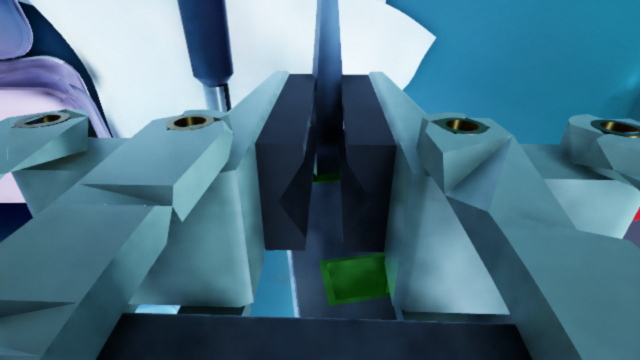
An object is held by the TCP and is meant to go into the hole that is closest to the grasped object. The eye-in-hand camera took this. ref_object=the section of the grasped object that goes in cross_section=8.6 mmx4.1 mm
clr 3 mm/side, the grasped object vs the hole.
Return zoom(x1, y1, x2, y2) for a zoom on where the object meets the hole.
zoom(230, 70, 400, 240)
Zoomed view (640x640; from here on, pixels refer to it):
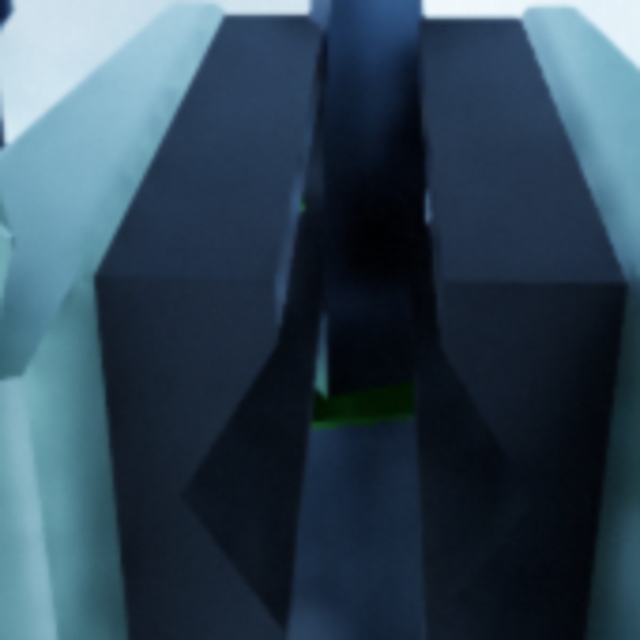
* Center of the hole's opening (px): [368, 384]
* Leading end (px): [362, 379]
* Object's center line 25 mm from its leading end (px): [364, 78]
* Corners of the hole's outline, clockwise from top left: [275, 362], [440, 348], [467, 407], [290, 424]
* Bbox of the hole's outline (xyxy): [275, 348, 467, 424]
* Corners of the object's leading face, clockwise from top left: [308, 379], [395, 362], [416, 380], [326, 398]
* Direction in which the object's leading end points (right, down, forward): [0.00, 0.89, 0.46]
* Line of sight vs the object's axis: 64 degrees
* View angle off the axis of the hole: 59 degrees
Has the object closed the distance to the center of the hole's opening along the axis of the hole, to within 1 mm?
Yes
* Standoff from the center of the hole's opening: 0.7 mm
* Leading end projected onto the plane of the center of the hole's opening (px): [362, 387]
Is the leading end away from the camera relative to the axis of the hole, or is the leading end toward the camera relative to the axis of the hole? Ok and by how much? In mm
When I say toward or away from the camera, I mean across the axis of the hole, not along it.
Toward, 0.4 mm
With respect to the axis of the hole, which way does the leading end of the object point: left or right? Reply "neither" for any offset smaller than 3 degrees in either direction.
neither
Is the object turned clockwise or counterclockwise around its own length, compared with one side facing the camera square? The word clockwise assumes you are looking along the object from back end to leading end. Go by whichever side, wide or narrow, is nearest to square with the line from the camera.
Counterclockwise
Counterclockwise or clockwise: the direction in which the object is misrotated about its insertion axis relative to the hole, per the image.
counterclockwise
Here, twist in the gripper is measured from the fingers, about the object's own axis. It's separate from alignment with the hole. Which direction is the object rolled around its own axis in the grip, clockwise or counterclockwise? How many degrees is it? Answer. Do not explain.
Counterclockwise, 26 degrees
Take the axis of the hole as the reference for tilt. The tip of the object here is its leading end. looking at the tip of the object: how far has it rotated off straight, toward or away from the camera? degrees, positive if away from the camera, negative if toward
-5°
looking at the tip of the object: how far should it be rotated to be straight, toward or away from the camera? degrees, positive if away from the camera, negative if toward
+5°
